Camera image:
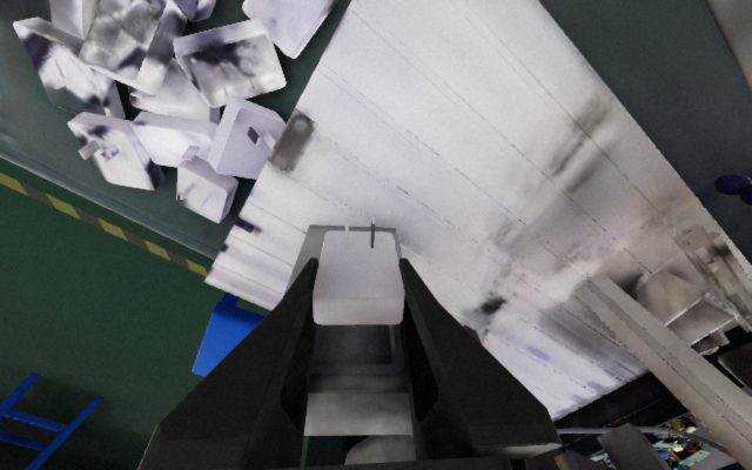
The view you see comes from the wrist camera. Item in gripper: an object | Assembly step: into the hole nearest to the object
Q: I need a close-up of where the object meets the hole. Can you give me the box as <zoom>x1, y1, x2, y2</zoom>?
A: <zoom>210, 180, 470, 440</zoom>
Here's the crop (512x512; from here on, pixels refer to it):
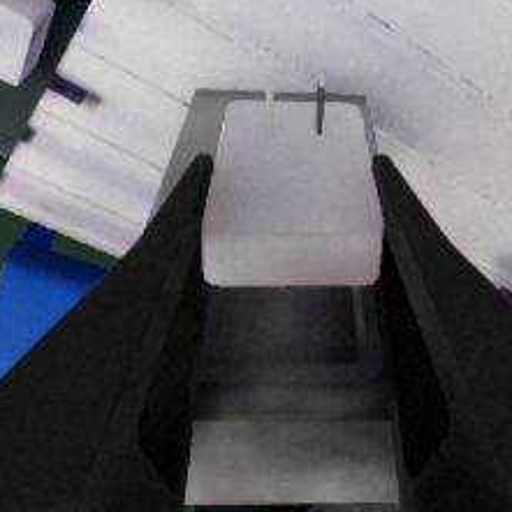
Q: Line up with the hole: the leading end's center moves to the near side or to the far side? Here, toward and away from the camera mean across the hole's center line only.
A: Near side
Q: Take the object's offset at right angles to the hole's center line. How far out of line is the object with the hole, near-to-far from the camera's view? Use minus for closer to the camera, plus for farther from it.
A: +2.2 mm
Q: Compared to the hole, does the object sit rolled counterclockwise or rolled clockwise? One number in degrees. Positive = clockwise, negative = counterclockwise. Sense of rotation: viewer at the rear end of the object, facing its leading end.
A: -1
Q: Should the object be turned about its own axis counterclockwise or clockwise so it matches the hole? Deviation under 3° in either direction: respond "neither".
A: neither
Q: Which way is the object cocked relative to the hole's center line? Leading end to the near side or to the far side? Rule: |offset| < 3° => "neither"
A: neither
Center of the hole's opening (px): (280, 264)
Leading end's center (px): (292, 202)
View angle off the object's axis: 50°
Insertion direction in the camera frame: [-0.07, 0.86, 0.50]
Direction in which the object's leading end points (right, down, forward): [-0.06, 0.86, 0.51]
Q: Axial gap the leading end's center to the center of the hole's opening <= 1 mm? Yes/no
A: No
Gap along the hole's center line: 1.96 cm
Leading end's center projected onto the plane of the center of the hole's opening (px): (290, 258)
